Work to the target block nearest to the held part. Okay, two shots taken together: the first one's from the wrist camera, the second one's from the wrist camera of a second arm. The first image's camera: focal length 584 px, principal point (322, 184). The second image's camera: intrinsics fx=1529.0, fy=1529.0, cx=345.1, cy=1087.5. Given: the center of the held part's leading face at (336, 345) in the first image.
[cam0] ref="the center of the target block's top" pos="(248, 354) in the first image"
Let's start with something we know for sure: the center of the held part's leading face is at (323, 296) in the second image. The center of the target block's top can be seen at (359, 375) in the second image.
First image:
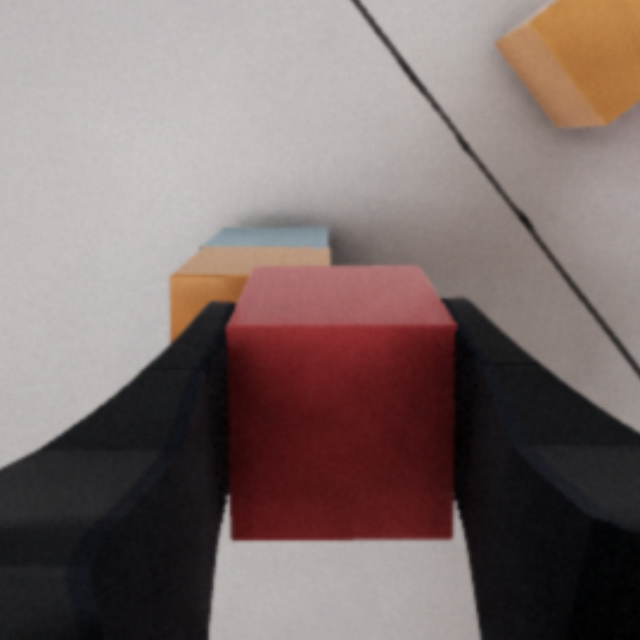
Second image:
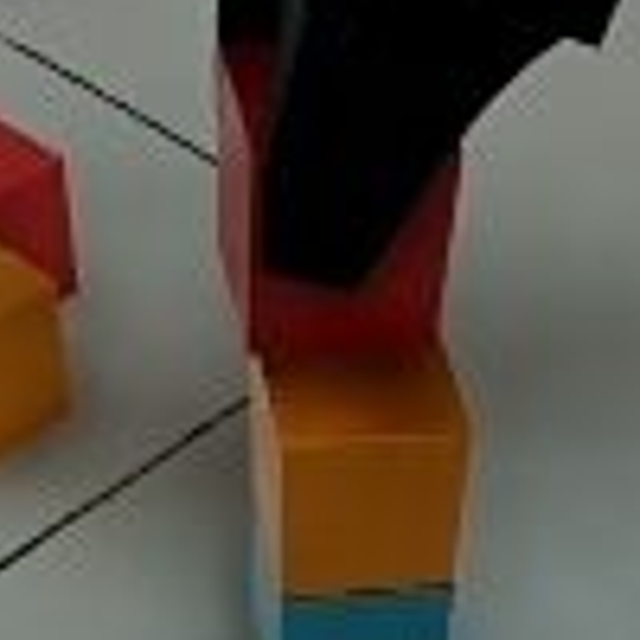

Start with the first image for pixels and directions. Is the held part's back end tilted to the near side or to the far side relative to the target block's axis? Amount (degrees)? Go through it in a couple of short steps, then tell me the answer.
Leading end at (336, 345)
30 mm back along its center line: (340, 408)
If it were straight, that would be at (338, 401)
The difference has a component of 6.8 px to the far side
At about 5.07 px/mm, that's 6.8 / 5.07 = 1.3 mm
Its back end leans asin(1.3 / 30) = 2° that way, so its leading end points to the near side
=> 2° to the far side

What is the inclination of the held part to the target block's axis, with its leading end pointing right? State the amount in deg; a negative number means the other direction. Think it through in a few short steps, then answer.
Leading end at (336, 345)
30 mm back along its center line: (340, 408)
If it were straight, that would be at (338, 401)
The difference has a component of 4.0 px right
At about 5.24 px/mm, that's 4.0 / 5.24 = 0.8 mm
Its back end leans asin(0.8 / 30) = 2° that way, so its leading end points left
=> -2

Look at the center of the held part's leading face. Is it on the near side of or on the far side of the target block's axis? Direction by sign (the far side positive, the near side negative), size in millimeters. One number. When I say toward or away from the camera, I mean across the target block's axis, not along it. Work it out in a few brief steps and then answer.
The first image: leading end at (336, 345), target block at (248, 354)
The second image: leading end at (323, 296), target block at (359, 375)
Let g be the gap along the axis, d the offset away from the first image's camera, and s the offset to the right in the first image
s ≈ 20.9 mm
In the first image it looks -9.1 mm out along the axis: 0.37 g + 0.91 d - 0.17 s = -9.1
In the second image it looks 14.7 mm out along the axis: 0.82 g + 0.02 d + 0.57 s = 14.7
Solving: g = 3.6 mm, d = -7.6 mm
=> -7.6
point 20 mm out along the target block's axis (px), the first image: (235, 388)
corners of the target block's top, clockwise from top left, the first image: (167, 273), (330, 275), (328, 433), (169, 430)
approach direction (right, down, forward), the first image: [0.02, -0.08, 1.00]
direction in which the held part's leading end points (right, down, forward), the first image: [0.00, -0.12, 0.99]
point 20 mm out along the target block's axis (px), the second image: (364, 283)
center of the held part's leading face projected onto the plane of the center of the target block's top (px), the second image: (323, 312)
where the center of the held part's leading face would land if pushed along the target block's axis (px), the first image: (336, 340)

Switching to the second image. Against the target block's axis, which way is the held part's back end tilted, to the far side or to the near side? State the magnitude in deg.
2° to the far side
